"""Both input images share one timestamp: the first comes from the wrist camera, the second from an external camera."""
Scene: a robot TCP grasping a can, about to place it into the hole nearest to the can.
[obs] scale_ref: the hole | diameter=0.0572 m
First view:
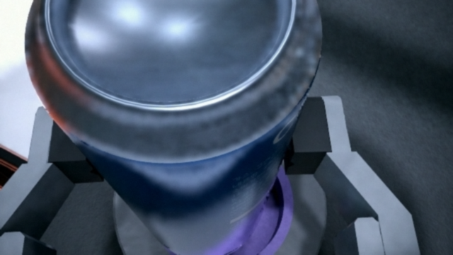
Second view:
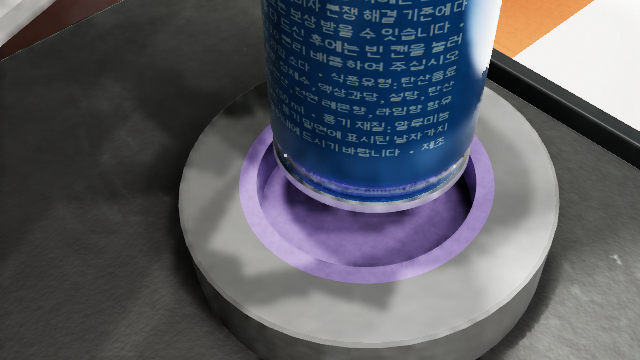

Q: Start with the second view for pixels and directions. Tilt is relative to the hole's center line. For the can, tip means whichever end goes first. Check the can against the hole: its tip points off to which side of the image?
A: Left

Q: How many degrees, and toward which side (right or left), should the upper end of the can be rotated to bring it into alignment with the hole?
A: 3° to the left

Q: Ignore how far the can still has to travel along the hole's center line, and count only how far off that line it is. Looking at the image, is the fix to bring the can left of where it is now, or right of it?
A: The fix is to bring it left.

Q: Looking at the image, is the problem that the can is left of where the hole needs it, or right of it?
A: It's right of it.

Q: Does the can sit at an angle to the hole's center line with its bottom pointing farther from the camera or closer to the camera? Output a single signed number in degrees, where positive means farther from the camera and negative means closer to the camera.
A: -4

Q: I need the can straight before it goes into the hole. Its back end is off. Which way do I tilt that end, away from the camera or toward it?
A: Toward the camera.

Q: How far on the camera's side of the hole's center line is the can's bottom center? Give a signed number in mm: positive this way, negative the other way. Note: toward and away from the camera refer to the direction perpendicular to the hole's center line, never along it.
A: -8.6

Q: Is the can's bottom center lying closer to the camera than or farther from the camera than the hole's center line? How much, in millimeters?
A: 8.6 mm farther
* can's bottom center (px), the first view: [203, 200]
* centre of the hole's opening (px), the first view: [222, 199]
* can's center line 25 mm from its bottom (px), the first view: [201, 184]
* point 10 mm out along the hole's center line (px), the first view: [224, 194]
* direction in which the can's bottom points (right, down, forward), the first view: [-0.01, 0.40, 0.92]
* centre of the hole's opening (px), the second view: [365, 175]
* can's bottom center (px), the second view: [370, 141]
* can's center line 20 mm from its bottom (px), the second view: [374, 81]
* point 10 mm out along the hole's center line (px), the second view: [364, 148]
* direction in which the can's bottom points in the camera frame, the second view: [0.01, 0.70, 0.71]
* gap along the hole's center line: 3.6 mm
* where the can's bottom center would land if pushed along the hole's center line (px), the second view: [370, 151]
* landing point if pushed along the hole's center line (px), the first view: [203, 202]
